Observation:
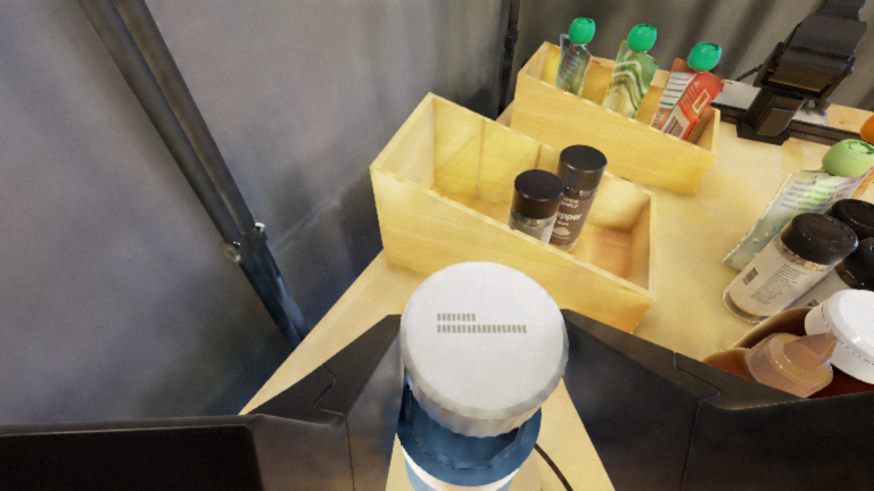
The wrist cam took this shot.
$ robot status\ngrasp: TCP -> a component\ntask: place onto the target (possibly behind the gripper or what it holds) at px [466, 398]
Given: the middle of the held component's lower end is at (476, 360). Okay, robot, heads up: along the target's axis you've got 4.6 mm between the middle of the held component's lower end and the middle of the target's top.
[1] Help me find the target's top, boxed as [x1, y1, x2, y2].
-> [404, 342, 528, 468]
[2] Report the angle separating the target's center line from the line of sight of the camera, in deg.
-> 20 deg
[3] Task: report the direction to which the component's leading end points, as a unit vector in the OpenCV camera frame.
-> [0.00, 0.60, 0.80]
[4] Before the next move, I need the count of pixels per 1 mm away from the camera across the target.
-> 3.6
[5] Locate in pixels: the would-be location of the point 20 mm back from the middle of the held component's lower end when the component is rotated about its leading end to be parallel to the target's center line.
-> (481, 324)
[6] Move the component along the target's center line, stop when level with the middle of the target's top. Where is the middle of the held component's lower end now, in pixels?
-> (475, 367)
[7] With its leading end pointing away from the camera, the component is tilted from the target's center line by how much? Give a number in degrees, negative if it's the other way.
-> 5
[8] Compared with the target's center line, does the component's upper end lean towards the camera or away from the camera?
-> Towards
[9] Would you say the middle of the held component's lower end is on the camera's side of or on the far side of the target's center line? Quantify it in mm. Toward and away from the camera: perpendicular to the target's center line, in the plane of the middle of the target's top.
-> Far side, 9.8 mm
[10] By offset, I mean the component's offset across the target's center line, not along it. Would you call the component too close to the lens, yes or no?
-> No
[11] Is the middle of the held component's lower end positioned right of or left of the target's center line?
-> Right
